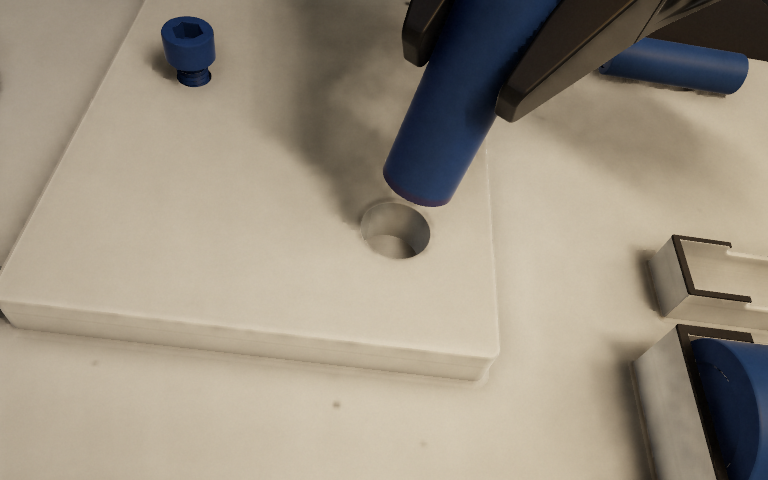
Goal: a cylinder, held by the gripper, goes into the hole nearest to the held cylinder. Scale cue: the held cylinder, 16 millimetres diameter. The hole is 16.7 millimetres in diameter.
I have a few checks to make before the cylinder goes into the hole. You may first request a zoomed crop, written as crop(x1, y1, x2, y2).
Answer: crop(200, 0, 650, 450)
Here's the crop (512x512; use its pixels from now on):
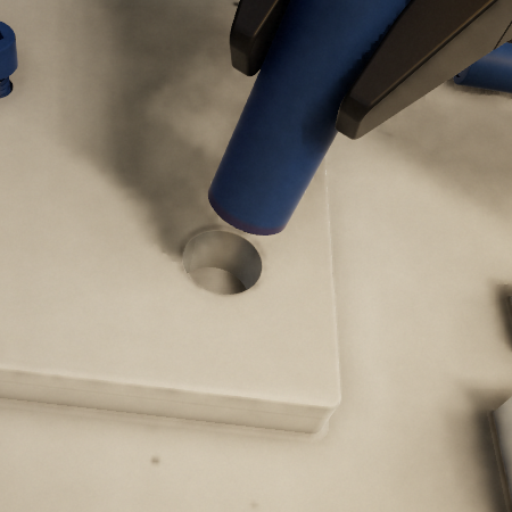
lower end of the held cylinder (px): (247,208)
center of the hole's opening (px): (222,261)
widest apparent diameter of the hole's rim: 79 px
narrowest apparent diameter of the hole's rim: 62 px
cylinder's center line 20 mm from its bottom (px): (291,118)
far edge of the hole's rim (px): (230,231)
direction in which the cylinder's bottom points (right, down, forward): [-0.33, 0.69, 0.64]
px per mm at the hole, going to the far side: 3.7
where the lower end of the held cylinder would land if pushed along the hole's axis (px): (229,268)
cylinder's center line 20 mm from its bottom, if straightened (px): (270,127)

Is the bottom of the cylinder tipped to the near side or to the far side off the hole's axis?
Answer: near side

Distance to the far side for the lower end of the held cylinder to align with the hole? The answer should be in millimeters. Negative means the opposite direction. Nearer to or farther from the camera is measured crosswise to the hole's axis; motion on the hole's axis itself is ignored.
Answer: 1.5

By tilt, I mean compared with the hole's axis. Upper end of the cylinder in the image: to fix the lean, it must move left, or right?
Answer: left

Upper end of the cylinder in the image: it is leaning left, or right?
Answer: right
